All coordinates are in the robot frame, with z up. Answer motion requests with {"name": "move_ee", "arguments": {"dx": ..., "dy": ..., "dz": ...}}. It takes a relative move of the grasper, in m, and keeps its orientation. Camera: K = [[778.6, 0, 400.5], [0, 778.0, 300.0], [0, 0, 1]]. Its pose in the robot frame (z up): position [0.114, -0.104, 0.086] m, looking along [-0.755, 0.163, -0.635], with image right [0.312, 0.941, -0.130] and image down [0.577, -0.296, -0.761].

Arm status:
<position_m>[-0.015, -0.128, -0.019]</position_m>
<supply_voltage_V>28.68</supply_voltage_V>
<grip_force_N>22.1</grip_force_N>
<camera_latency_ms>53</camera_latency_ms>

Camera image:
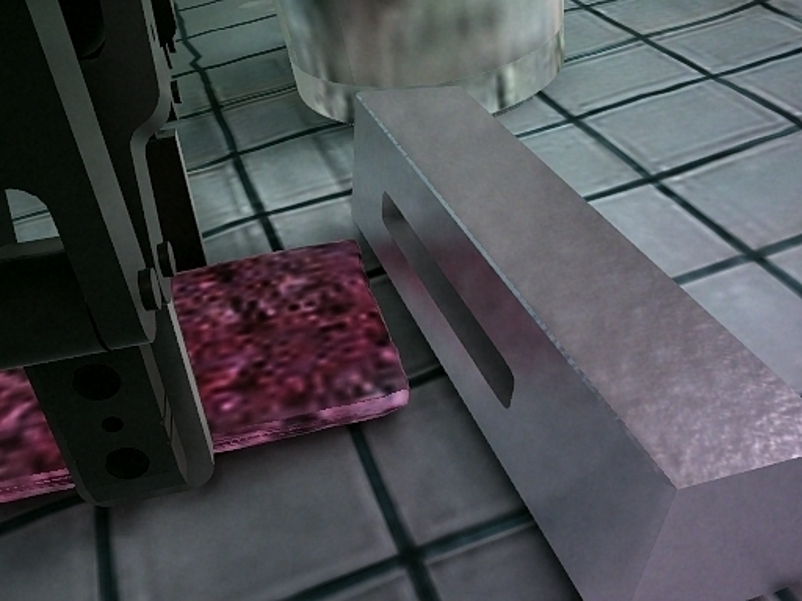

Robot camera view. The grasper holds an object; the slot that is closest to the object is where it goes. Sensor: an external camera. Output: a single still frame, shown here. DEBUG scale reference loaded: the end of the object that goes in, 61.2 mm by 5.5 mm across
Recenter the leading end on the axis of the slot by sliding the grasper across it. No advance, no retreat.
{"name": "move_ee", "arguments": {"dx": 0.015, "dy": 0.004, "dz": 0.015}}
